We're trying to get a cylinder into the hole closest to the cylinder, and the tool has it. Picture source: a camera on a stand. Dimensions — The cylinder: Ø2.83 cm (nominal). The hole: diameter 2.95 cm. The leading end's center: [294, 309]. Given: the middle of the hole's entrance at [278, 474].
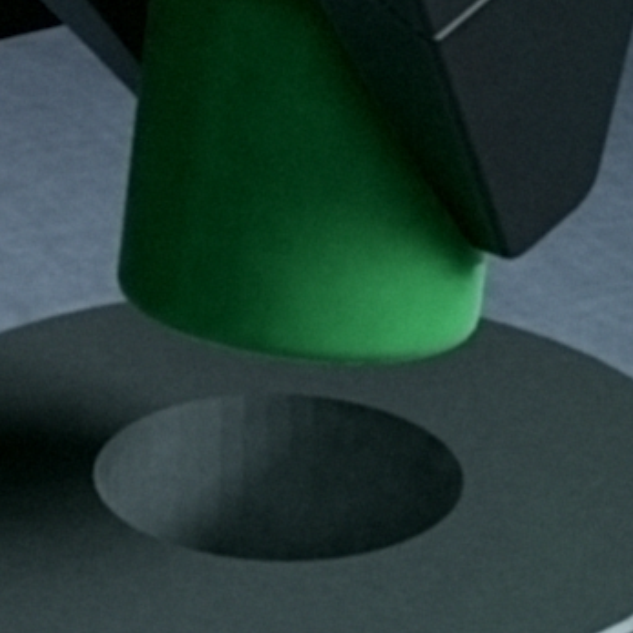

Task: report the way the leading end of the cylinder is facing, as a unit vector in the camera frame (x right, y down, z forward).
[-0.08, 0.94, 0.32]

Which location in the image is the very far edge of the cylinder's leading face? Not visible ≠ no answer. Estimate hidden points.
[293, 257]

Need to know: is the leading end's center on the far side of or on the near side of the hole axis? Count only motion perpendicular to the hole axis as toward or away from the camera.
Near side

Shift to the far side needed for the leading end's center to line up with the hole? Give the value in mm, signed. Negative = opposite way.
2.5

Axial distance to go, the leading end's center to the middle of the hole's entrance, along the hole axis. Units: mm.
15.9 mm

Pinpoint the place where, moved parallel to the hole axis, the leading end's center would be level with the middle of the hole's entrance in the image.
[290, 489]

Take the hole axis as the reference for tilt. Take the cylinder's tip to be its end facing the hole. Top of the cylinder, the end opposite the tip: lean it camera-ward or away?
Camera-ward

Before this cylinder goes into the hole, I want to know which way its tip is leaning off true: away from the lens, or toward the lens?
Toward the lens

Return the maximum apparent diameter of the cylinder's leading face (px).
364 px

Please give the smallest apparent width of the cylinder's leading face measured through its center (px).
107 px

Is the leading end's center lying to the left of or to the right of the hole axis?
Right

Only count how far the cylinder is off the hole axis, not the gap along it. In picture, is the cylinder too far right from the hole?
Yes

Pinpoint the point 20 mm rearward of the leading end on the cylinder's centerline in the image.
[326, 64]
